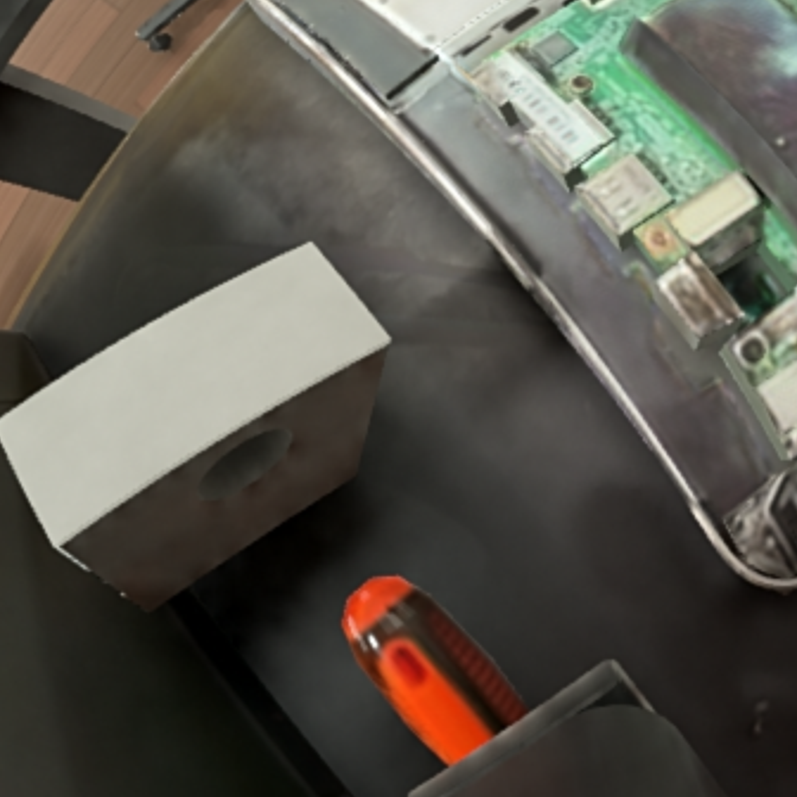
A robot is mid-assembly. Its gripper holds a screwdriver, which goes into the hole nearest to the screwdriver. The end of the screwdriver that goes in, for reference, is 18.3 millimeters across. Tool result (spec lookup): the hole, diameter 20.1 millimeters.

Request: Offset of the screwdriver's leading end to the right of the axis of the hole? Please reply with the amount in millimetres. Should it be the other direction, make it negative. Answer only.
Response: 4.2
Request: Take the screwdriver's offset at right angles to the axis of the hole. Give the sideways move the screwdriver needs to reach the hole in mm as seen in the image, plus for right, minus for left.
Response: -4.2 mm
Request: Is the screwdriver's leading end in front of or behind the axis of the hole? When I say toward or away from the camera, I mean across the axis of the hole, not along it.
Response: Behind
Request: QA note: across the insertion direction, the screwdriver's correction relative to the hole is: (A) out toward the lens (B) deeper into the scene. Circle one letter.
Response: A
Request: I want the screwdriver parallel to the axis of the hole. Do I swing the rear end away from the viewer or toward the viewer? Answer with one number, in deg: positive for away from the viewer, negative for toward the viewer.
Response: -6
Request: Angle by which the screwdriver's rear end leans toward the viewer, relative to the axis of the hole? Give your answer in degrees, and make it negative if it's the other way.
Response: -6
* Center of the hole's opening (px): [245, 465]
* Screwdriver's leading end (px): [359, 588]
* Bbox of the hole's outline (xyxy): [196, 428, 292, 500]
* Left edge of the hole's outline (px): [199, 499]
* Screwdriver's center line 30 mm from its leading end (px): [468, 713]
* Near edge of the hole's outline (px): [232, 448]
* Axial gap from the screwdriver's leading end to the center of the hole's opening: 29.5 mm
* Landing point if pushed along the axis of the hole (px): [268, 458]
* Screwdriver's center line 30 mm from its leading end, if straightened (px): [459, 725]
